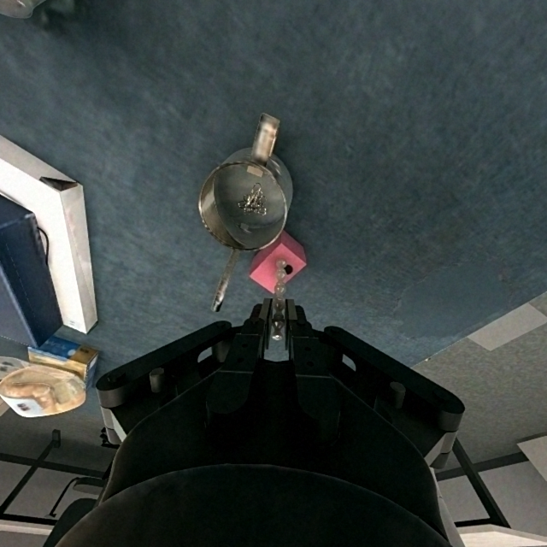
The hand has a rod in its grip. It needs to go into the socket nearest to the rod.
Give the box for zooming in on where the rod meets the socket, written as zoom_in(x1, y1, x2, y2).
zoom_in(220, 220, 320, 320)
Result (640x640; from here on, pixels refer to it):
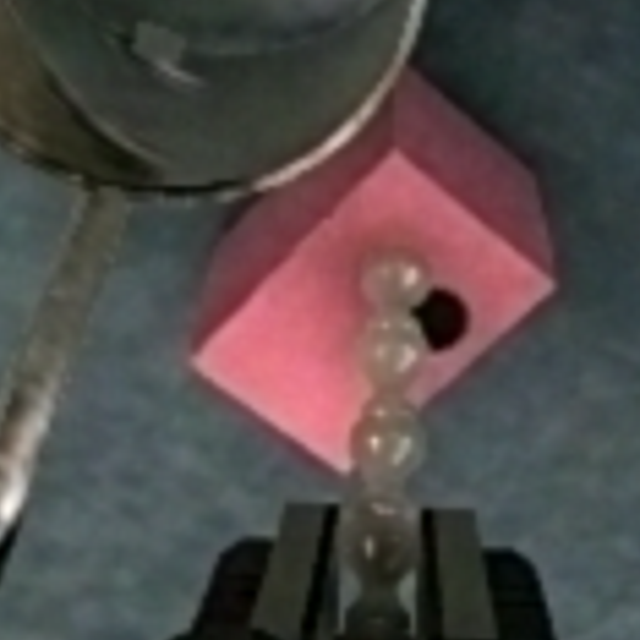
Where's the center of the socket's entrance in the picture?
(431, 320)
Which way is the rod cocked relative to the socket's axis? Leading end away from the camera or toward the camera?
toward
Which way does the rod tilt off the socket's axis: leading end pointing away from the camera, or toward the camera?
toward
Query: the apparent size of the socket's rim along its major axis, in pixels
73 px
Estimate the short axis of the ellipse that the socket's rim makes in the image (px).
62 px
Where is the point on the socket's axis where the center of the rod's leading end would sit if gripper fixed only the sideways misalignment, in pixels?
(431, 327)
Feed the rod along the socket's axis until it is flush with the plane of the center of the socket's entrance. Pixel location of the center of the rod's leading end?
(397, 261)
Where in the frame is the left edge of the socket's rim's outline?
(394, 321)
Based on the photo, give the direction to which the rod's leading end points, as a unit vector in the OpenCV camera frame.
[0.07, -0.77, 0.64]
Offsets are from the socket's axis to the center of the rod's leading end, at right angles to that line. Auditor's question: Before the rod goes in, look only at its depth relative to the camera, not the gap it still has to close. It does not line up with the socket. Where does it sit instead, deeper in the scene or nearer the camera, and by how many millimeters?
Nearer the camera, 11.2 mm
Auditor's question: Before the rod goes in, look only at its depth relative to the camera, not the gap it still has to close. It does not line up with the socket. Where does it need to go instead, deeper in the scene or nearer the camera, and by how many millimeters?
Deeper in the scene, 11.2 mm
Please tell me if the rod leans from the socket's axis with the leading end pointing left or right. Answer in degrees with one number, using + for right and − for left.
2.8
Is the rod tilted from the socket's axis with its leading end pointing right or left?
right
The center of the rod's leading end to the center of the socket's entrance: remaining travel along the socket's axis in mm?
2.0 mm
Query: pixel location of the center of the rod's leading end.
(397, 267)
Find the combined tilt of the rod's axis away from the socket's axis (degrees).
17.9°
